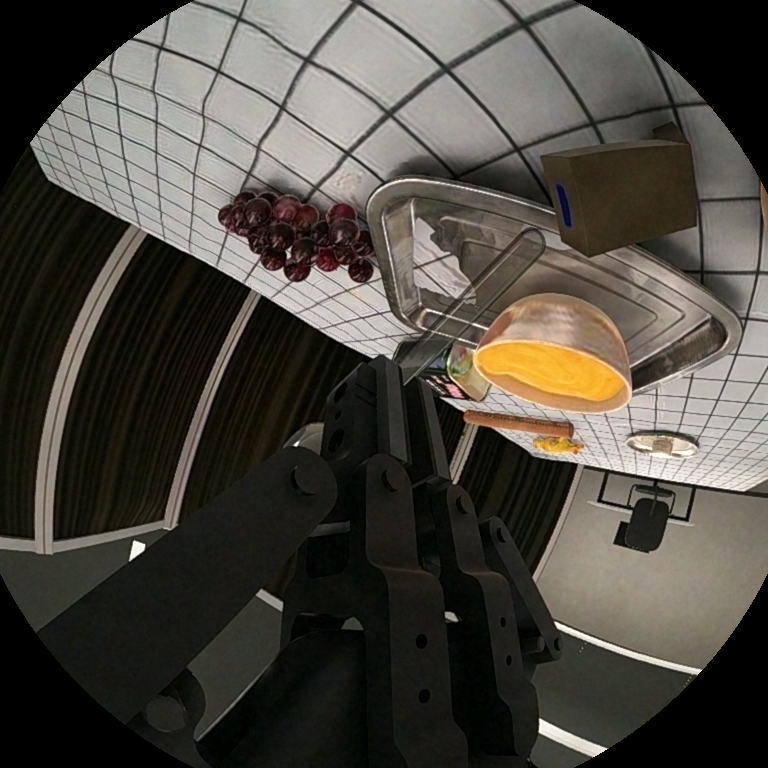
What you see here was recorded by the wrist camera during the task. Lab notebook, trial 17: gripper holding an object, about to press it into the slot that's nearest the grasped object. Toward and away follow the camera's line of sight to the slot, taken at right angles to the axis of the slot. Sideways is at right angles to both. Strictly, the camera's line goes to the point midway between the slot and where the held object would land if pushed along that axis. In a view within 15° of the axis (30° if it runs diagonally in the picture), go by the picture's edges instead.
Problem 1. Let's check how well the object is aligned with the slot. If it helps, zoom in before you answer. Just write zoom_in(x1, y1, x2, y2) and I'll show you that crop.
zoom_in(420, 140, 630, 350)
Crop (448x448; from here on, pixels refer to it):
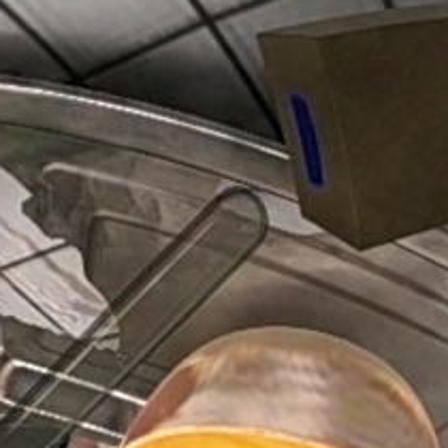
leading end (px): (261, 198)
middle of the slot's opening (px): (309, 142)
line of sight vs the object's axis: 71.1°
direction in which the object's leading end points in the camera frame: [0.64, -0.65, -0.40]
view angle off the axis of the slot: 61.5°
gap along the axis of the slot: 11.3 mm
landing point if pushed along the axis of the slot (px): (326, 179)
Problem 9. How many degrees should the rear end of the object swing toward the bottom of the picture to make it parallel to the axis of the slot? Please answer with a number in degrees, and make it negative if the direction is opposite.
-24.4
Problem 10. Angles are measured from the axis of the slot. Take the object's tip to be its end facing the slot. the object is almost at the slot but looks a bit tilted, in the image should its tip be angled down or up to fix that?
its tip should be angled down.
